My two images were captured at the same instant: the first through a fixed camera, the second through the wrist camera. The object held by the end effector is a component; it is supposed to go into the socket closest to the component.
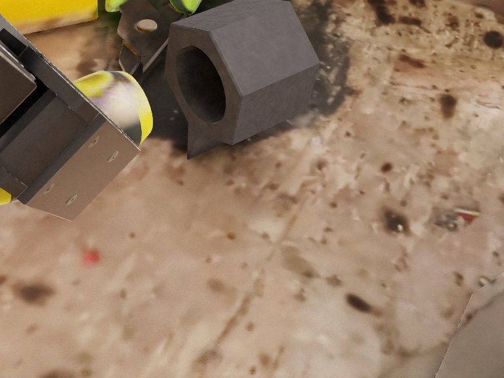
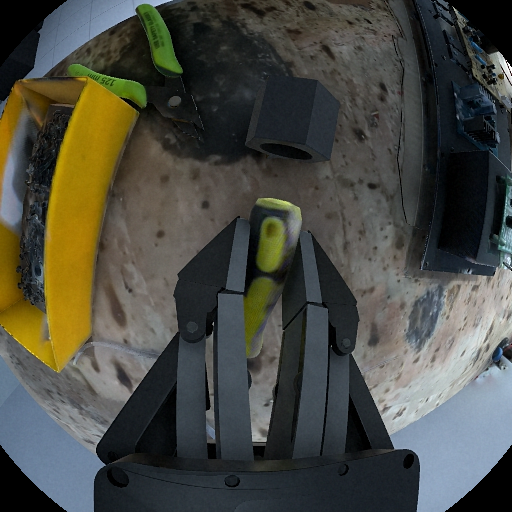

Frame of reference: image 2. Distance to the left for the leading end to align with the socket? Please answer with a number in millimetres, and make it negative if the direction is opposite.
2

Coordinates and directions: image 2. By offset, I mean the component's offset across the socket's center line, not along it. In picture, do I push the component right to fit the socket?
No

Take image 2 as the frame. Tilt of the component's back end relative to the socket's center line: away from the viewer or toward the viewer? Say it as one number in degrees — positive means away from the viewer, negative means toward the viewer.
1

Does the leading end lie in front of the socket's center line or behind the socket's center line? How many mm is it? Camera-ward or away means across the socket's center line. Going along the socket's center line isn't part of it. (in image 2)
4 mm in front

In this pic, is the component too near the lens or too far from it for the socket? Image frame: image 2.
Too near
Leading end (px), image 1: (137, 101)
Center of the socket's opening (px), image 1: (200, 84)
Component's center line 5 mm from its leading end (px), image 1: (122, 108)
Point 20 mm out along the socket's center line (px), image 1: (144, 108)
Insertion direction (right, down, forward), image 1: [0.77, -0.39, 0.50]
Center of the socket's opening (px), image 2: (286, 151)
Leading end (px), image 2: (279, 199)
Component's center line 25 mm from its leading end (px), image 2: (267, 253)
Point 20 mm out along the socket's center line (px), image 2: (277, 193)
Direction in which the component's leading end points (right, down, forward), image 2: [0.20, -0.94, -0.29]
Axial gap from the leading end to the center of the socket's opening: 23 mm
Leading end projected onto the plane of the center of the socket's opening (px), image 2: (290, 150)
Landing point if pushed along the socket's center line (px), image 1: (202, 75)

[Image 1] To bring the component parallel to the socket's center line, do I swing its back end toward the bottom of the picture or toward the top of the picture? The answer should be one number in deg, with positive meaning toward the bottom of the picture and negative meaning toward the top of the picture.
-1
